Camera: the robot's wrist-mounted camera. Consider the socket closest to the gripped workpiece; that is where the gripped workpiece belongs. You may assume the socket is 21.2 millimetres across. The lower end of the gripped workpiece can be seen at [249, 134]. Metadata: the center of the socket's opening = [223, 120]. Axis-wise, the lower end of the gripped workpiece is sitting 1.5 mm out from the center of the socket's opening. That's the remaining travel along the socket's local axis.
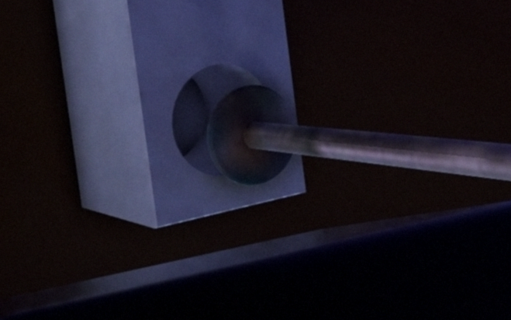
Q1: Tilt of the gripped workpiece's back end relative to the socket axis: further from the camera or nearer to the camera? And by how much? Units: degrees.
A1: Further, 1°
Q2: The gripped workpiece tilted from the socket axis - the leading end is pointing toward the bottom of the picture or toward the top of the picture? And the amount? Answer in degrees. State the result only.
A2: 0°
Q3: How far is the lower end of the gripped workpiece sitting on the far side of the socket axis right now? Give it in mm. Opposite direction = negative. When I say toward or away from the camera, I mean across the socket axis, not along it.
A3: 5.2
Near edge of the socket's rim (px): [172, 114]
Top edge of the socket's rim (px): [229, 64]
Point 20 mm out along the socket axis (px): [276, 125]
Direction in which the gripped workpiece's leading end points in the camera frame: [-0.55, -0.01, 0.84]
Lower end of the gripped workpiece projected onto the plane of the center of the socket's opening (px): [246, 134]
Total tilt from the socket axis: 1°
